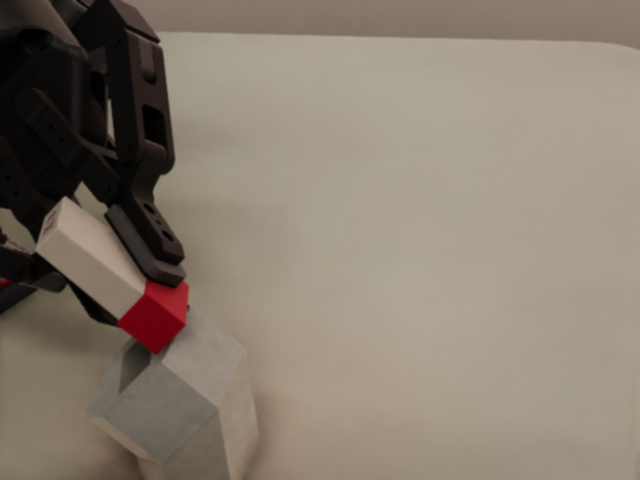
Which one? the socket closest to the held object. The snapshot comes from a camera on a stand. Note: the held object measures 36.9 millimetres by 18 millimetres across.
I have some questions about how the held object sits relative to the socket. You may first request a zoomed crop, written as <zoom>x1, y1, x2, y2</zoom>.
<zoom>10, 190, 300, 480</zoom>
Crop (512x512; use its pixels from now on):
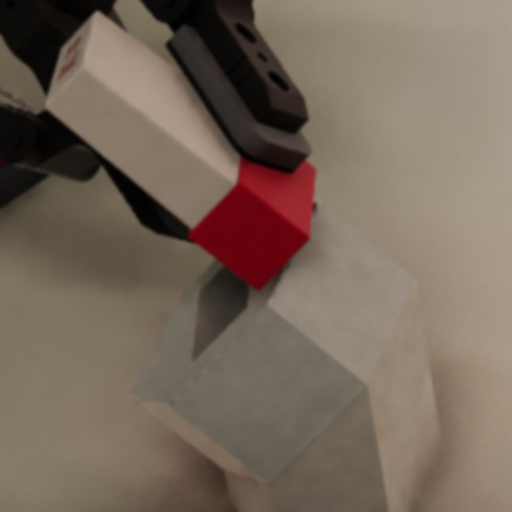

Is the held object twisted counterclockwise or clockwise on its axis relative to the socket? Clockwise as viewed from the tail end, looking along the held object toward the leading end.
clockwise

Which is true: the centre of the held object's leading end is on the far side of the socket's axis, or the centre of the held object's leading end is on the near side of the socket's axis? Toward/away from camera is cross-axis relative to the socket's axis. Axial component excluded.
near side

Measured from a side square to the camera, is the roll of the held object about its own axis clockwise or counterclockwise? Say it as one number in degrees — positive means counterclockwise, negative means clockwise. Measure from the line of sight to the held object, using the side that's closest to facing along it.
-22

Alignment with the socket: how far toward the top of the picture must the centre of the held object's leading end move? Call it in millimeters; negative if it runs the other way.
-21.7

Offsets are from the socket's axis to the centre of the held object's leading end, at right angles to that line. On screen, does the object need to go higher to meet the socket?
No

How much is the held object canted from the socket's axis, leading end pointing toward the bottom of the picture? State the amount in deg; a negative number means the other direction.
-1

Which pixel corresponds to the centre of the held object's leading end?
[288, 229]

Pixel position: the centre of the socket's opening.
[222, 298]

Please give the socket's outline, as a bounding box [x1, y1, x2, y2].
[191, 236, 253, 363]

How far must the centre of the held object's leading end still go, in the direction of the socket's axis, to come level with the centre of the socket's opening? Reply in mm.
1.4 mm

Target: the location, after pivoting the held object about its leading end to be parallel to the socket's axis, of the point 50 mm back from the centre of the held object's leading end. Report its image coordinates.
[120, 92]

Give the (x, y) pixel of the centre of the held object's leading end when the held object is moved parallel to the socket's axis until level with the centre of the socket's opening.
[293, 233]

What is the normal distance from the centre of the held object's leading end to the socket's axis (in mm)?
24.7 mm
